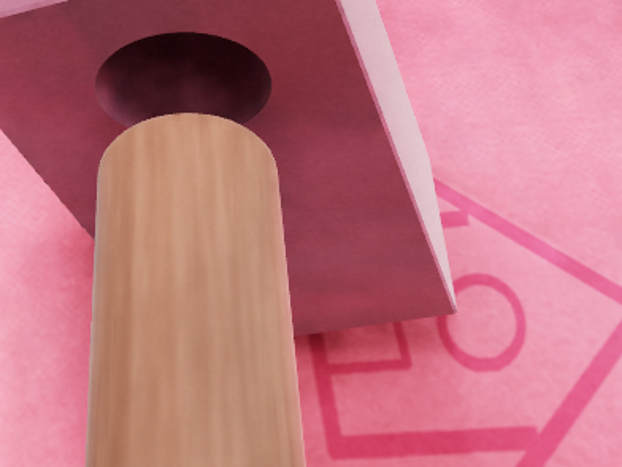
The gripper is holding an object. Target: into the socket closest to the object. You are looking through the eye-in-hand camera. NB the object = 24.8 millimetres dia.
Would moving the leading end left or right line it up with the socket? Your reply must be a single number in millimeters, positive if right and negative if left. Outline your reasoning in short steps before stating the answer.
Leading end at (186,161), socket at (182,88)
Gap along the axis ≈ 12.4 mm
Pushed straight in, it lands at (185,91)
Its miss has a component of 2.6 px right
Scale that way ≈ 6.79 px/mm
Offset = 2.6 / 6.79 = 0.4 mm
Answer: -0.4
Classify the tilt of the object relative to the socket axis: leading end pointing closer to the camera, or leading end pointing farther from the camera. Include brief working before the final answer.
If it were straight, the object would be seen about 57° from end-on
It's seen about 52° from end-on
Its tail end leans 57 - 52 = 5° closer to the camera, so its leading end points farther from the camera
Answer: Farther
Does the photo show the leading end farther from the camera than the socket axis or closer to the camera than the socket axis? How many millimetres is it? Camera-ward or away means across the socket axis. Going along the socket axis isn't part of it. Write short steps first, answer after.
Leading end at (186,161), socket at (182,88)
Gap along the axis ≈ 12.4 mm
Pushed straight in, it lands at (185,91)
Its miss has a component of 2.2 px farther from the camera
Scale that way ≈ 4.08 px/mm
Offset = 2.2 / 4.08 = 0.5 mm
Answer: Farther, 0.5 mm
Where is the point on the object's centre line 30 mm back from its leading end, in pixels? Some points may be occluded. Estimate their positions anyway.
(191,357)
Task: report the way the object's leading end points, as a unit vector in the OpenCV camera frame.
[0.04, -0.72, 0.69]
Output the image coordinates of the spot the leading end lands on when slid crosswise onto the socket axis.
(183,159)
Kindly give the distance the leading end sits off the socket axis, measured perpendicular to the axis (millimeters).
0.7 mm
